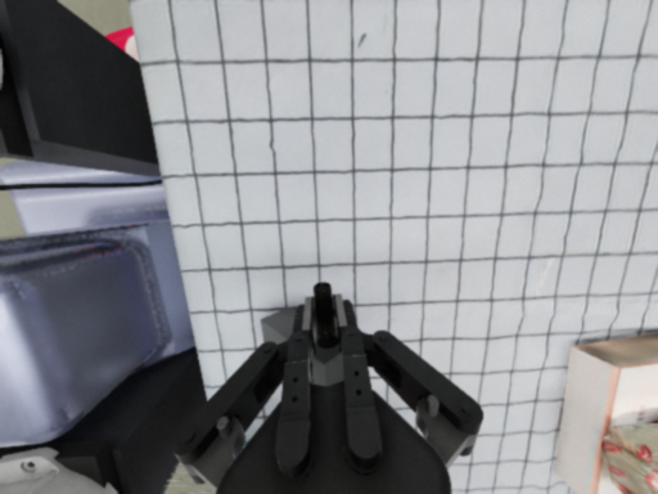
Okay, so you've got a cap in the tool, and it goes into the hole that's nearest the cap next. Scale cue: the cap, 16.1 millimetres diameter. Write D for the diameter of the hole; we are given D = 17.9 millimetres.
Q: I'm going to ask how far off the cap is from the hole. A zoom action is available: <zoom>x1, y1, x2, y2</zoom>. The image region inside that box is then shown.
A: <zoom>260, 230, 390, 360</zoom>
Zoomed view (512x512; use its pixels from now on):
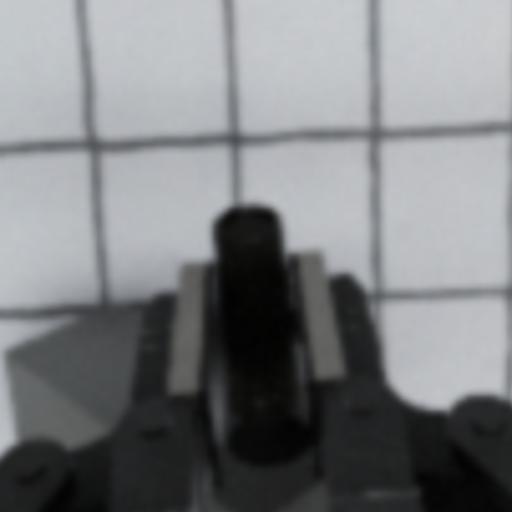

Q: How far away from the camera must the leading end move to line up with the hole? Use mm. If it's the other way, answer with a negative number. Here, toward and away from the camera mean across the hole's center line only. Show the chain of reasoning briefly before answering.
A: Leading end at [266, 397], hole at [270, 438]
Gap along the axis ≈ 5.1 mm
Pushed straight in, it lands at [267, 419]
Its miss has a component of 19.4 px further from the camera
Scale that way ≈ 2.86 px/mm
Offset = 19.4 / 2.86 = 6.8 mm
So: -6.8

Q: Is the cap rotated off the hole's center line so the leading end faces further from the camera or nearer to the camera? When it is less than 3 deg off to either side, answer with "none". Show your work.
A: If it were straight, the cap would be seen about 58° from end-on
It's seen about 48° from end-on
Its rear end leans 58 - 48 = 10° nearer to the camera, so its leading end points further from the camera
So: Further

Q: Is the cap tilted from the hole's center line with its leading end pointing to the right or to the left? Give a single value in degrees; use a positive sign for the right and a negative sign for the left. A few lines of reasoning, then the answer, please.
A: Leading end at [266, 397]
30 mm back along its center line: [253, 279]
If it were straight, that would be at [254, 266]
The difference has a component of 2.2 px to the left
At about 4.95 px/mm, that's 2.2 / 4.95 = 0.4 mm
Its rear end leans asin(0.4 / 30) = 1° that way, so its leading end points to the right
So: 1

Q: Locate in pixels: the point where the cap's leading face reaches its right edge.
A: [303, 393]

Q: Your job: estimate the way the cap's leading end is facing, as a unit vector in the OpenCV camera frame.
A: [0.08, 0.92, 0.38]
